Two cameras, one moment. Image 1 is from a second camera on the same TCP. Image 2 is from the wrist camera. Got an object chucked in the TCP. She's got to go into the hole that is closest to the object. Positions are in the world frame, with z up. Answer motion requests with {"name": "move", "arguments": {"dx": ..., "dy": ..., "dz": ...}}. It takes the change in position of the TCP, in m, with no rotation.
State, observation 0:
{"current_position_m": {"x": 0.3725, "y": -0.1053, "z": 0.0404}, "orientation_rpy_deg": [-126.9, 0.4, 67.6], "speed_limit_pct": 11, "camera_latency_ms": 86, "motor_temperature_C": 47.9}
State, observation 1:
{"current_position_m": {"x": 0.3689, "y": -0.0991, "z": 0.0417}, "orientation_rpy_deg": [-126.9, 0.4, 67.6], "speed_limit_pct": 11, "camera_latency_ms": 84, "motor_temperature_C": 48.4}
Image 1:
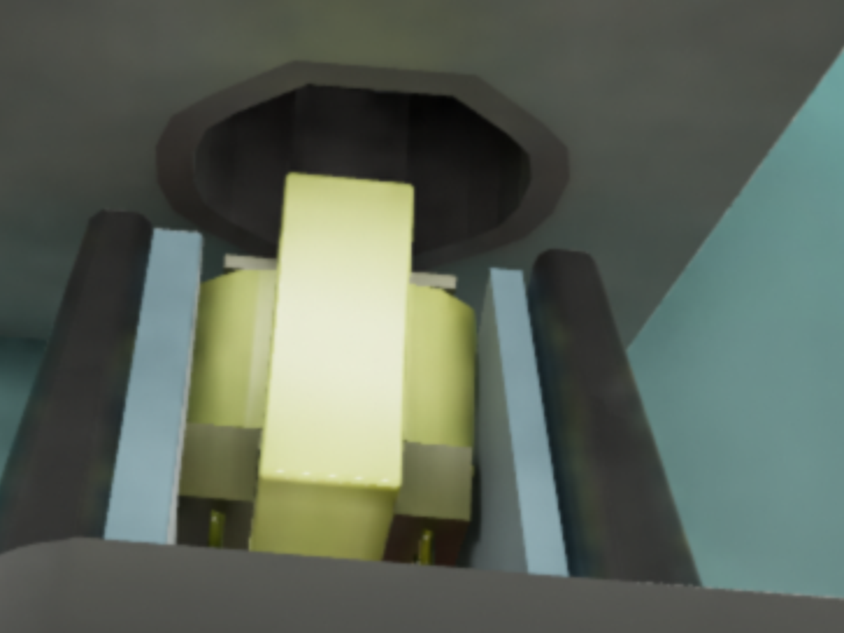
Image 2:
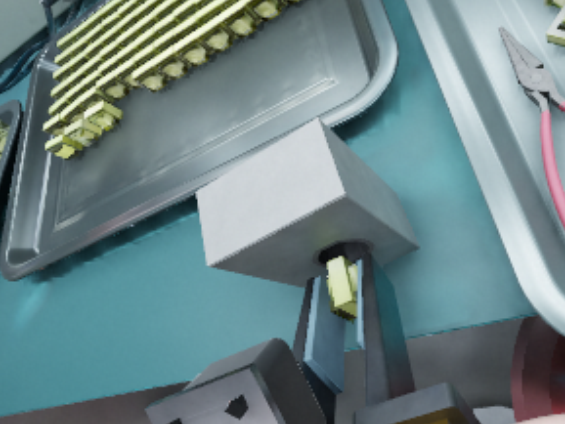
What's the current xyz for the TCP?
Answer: {"x": 0.3689, "y": -0.0991, "z": 0.0417}
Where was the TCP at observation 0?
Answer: {"x": 0.3725, "y": -0.1053, "z": 0.0404}
